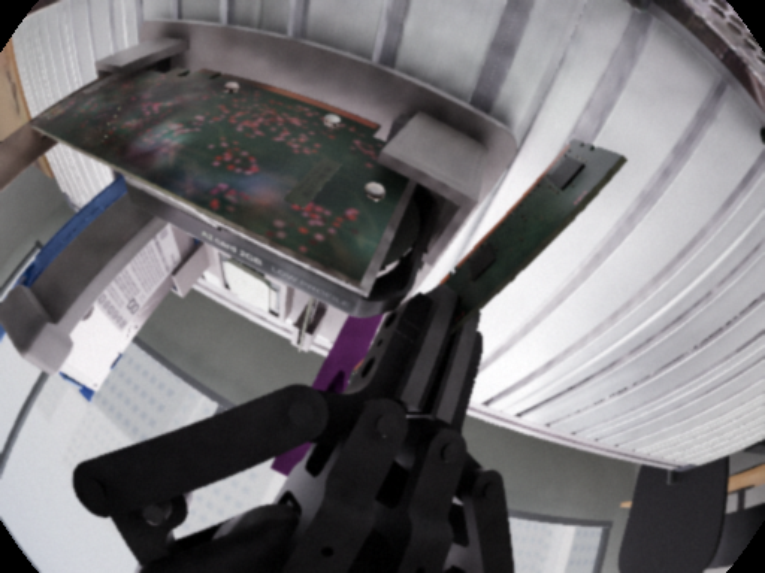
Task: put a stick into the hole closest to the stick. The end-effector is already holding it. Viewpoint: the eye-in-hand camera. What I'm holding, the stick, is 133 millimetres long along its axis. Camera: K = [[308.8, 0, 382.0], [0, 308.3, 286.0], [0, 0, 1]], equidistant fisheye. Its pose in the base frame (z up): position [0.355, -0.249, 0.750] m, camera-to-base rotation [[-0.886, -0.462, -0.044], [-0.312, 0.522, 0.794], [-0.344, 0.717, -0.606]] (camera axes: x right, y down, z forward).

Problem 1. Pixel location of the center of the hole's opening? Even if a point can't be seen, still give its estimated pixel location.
[330, 398]

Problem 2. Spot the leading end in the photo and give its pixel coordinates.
[345, 395]

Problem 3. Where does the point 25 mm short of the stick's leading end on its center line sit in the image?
[375, 369]

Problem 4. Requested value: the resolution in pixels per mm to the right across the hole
1.9

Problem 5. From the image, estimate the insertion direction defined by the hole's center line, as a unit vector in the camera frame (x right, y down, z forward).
[-0.31, 0.52, 0.79]

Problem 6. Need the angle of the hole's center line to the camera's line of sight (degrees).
15

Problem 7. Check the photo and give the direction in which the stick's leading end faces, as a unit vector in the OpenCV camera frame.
[-0.55, 0.65, 0.53]

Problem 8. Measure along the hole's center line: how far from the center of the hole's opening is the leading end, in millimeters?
Hard to tell from nearly end-on: roughly 20 to 38 mm. A look from the side would help.

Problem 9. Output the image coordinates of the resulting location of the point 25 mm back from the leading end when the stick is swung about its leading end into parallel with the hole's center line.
[359, 382]

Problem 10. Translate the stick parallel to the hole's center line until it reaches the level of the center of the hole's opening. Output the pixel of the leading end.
[335, 405]

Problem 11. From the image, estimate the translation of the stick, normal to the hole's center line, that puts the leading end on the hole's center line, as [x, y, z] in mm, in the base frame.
[4.0, 0.0, -2.5]

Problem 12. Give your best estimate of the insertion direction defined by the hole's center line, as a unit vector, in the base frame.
[0.00, 1.00, 0.00]

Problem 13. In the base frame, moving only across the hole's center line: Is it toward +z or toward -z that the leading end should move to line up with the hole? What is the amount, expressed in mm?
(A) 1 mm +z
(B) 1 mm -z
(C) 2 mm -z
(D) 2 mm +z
C

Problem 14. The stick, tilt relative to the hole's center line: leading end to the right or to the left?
Left

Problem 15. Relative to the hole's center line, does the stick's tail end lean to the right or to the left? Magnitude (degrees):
16° right

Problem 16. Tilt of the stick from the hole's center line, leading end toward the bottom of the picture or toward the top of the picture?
Down

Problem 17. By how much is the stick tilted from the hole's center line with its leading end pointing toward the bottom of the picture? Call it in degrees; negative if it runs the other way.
+15

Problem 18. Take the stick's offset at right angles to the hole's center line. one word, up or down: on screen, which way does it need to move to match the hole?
up

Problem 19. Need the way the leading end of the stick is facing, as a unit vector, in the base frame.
[0.16, 0.93, 0.34]

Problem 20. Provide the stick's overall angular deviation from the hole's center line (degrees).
22
